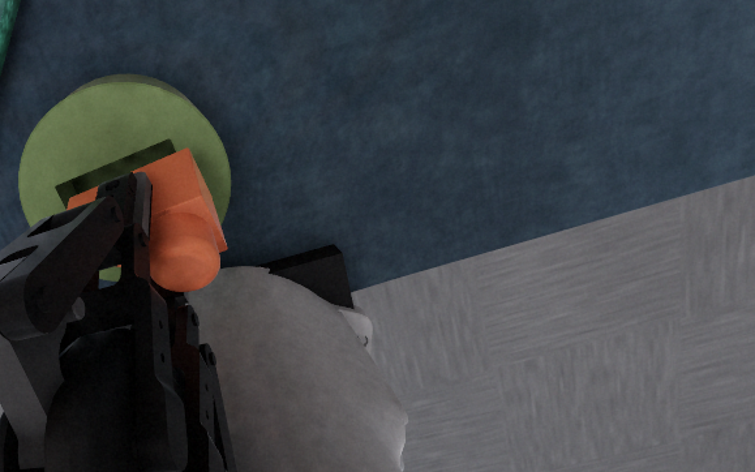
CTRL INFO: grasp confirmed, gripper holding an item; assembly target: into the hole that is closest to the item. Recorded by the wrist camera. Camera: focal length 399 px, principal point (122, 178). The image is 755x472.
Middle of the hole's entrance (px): (123, 190)
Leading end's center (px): (139, 197)
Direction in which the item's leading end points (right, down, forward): [0.01, -0.55, 0.84]
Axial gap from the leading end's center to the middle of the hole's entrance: 14 mm
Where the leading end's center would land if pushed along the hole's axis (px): (139, 187)

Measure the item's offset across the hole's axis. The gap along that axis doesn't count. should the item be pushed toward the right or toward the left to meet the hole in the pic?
toward the left

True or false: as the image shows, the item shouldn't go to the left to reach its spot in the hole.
False

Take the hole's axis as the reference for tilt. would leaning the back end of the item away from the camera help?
no

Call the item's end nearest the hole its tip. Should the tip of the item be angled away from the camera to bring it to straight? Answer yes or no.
yes

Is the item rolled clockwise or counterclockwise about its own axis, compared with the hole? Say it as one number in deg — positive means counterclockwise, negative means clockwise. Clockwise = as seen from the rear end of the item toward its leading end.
3

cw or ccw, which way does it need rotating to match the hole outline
cw
